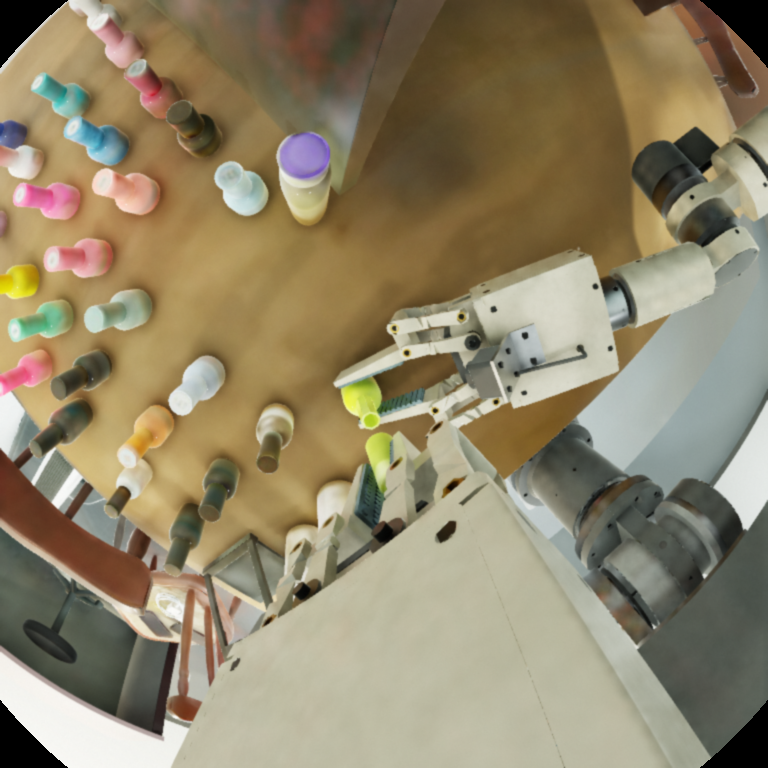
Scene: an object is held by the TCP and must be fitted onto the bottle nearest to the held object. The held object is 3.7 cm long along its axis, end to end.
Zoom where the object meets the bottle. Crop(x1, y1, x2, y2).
crop(310, 370, 410, 470)
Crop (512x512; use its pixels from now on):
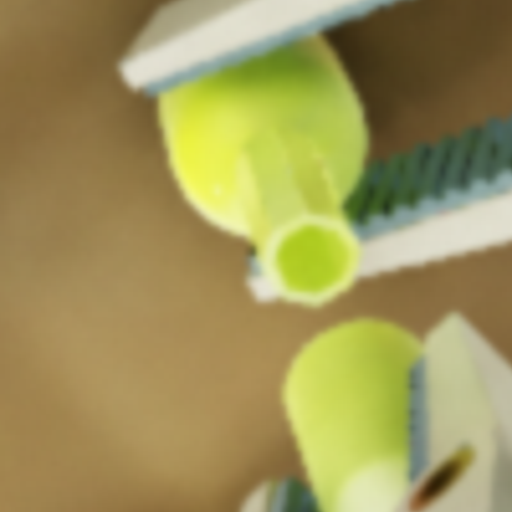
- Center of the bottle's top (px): (312, 260)
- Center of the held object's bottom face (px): (358, 383)
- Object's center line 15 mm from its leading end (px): (390, 457)
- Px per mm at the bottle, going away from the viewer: 7.1
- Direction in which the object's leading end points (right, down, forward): [-0.23, -0.36, 0.90]
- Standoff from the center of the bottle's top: 33.3 mm
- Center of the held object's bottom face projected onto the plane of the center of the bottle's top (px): (311, 257)
